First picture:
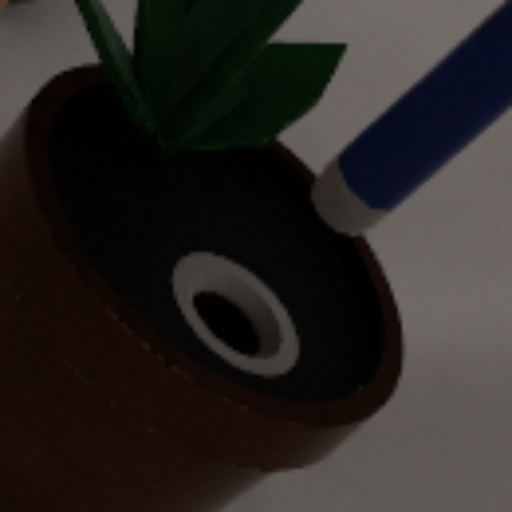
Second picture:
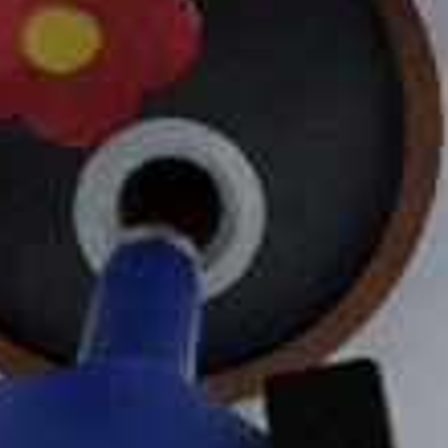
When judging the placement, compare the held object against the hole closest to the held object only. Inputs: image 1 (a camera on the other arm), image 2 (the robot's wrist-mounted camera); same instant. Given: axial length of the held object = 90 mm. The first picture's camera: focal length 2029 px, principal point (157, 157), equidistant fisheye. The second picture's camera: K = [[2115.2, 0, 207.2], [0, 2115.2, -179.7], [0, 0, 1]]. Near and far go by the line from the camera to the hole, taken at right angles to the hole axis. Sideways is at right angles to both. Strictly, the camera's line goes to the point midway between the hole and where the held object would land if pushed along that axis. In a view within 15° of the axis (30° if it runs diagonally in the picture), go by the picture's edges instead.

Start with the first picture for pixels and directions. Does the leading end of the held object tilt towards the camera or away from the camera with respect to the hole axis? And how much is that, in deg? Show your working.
Leading end at (334, 209)
30 mm back along its center line: (483, 76)
If it were straight, that would be at (475, 61)
The difference has a component of 5.5 px towards the camera
At about 2.98 px/mm, that's 5.5 / 2.98 = 1.8 mm
Its rear end leans asin(1.8 / 30) = 3° that way, so its leading end points away from the camera
=> Away, 3°
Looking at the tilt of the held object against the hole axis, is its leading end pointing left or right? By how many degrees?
Left, 4°
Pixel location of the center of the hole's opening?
(236, 313)
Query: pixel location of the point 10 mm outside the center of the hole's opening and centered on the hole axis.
(278, 269)
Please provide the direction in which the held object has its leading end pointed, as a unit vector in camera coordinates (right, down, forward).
[-0.59, 0.58, 0.56]
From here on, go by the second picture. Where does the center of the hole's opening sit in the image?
(168, 212)
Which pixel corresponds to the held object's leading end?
(153, 262)
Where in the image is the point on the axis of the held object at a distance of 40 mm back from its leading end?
(125, 422)
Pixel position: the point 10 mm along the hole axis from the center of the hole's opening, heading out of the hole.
(163, 233)
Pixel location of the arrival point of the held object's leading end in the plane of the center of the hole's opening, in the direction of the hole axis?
(167, 212)
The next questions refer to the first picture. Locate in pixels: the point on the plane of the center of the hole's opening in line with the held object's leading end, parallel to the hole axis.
(235, 312)
